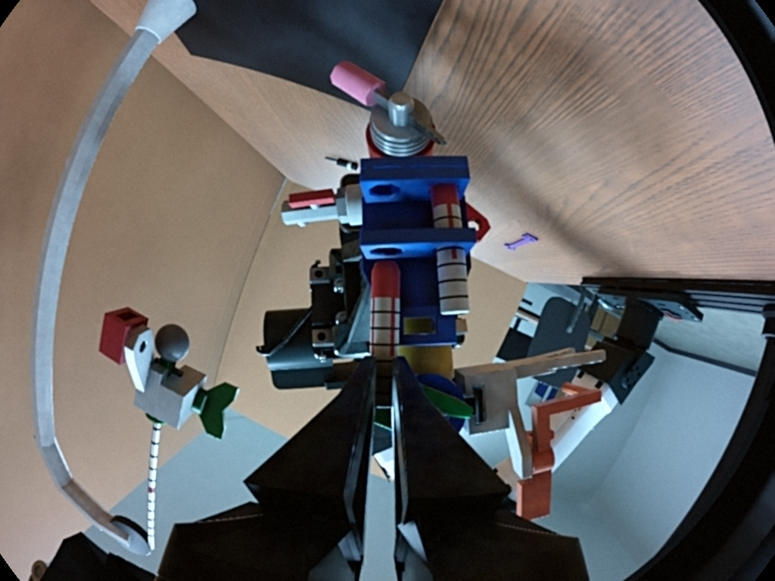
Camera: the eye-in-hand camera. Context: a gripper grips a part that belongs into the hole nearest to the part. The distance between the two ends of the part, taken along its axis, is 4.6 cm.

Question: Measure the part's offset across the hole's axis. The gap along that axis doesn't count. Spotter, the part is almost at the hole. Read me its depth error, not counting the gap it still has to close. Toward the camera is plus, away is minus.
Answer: -3.0 mm
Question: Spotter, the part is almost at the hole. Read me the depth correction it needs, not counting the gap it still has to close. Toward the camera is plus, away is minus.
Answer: +3.0 mm
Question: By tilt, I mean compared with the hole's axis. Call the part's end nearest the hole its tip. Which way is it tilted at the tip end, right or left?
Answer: right
